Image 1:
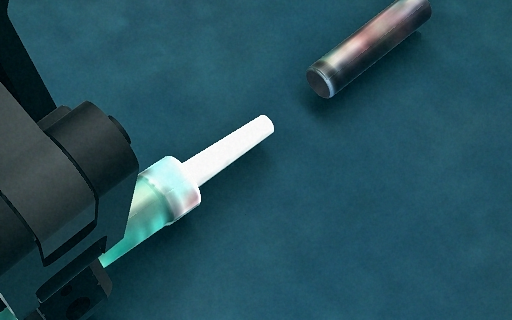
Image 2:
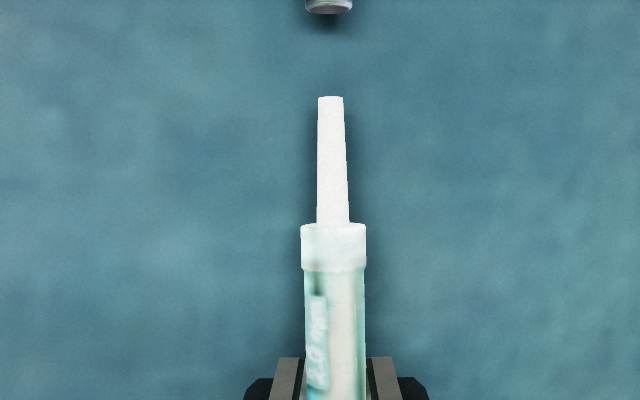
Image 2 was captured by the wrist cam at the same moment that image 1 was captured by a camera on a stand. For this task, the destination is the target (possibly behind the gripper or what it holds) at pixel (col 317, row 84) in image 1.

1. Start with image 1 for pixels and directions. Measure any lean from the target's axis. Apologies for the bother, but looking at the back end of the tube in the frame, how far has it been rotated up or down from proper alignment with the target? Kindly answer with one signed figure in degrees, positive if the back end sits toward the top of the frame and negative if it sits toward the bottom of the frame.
+3.7°

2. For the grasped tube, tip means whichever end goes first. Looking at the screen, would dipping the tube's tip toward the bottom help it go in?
No

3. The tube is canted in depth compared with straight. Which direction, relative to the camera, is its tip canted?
Away from the camera
